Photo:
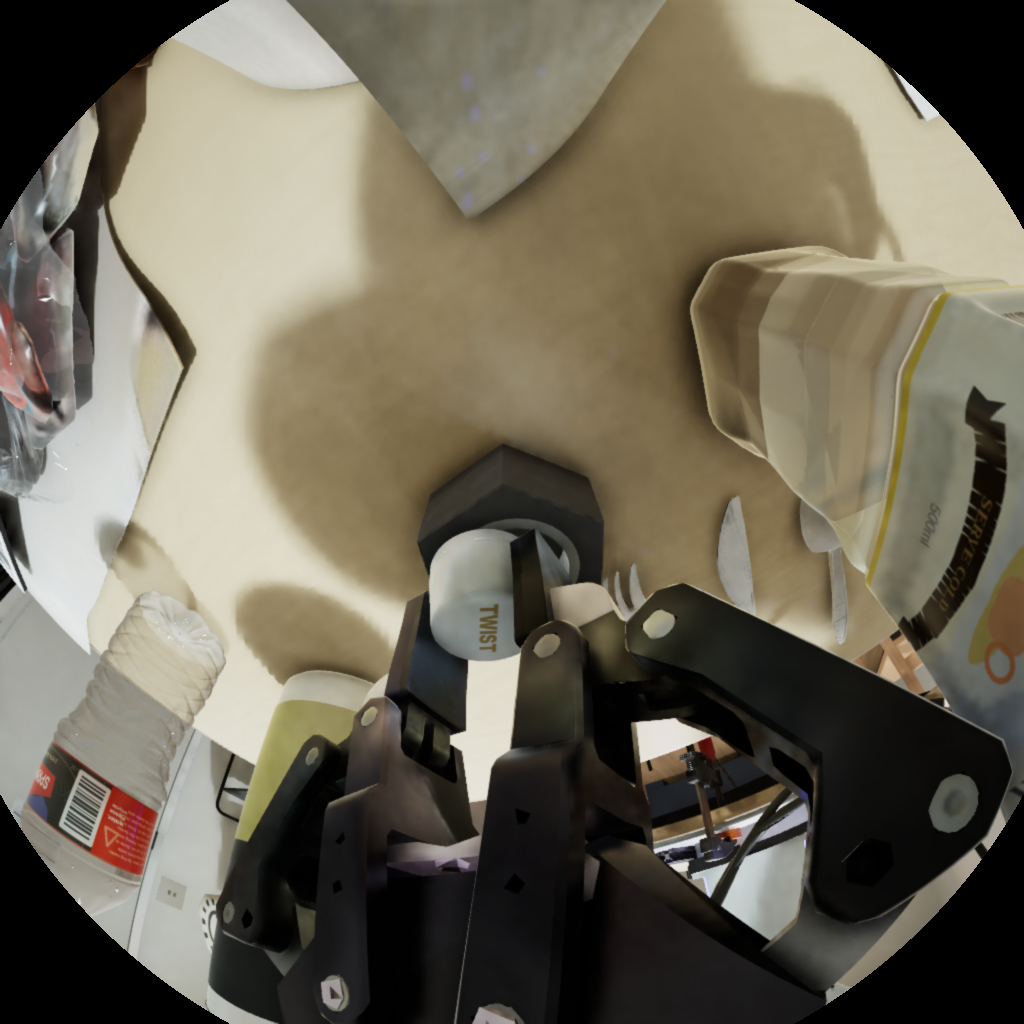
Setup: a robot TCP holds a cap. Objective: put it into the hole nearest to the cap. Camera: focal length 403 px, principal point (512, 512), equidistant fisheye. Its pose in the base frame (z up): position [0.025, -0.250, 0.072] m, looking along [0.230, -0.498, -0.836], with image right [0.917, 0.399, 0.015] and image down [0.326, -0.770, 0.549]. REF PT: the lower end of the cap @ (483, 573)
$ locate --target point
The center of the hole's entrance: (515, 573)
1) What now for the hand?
Tilt the cap's back end 5 deg to the left, pivoting on its leading end. Move the cap 9.3 mm to the right and 1.9 mm further from the camera. Then push it straight in.
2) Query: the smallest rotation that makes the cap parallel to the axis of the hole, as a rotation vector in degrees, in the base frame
[1, -5, 0]
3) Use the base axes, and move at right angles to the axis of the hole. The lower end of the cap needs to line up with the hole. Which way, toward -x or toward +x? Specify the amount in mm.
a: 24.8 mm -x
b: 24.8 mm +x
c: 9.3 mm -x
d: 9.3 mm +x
d
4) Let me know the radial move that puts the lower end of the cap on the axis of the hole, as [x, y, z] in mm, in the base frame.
[9.3, 1.7, 0.0]
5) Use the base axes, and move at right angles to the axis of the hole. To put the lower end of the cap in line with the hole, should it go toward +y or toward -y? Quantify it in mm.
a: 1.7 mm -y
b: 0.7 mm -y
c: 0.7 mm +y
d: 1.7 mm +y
d
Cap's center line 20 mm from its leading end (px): (487, 625)
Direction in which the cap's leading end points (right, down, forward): [-0.10, -0.56, 0.83]
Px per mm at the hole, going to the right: 3.4
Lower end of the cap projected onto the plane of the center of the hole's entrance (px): (484, 568)
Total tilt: 5 deg
